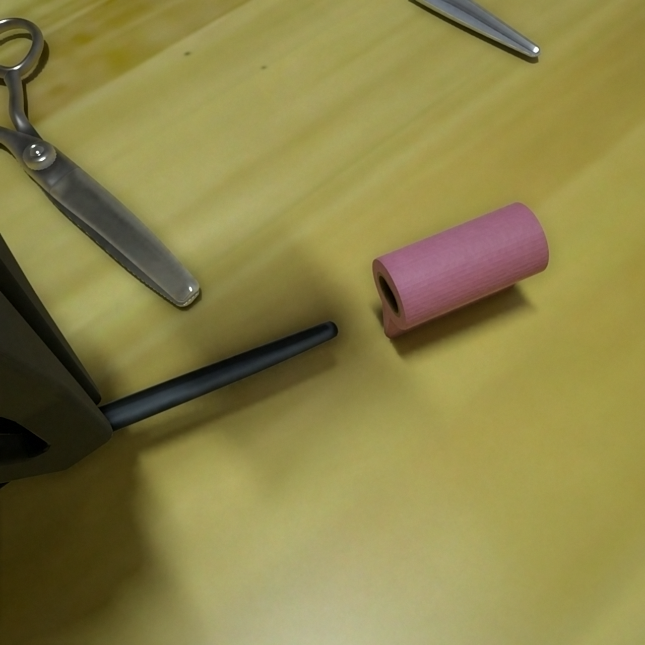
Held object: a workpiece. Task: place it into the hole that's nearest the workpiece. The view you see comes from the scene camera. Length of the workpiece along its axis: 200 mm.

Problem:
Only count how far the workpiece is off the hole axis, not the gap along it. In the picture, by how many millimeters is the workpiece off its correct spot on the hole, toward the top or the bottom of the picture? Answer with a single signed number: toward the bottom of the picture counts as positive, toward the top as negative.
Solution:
+2.4 mm
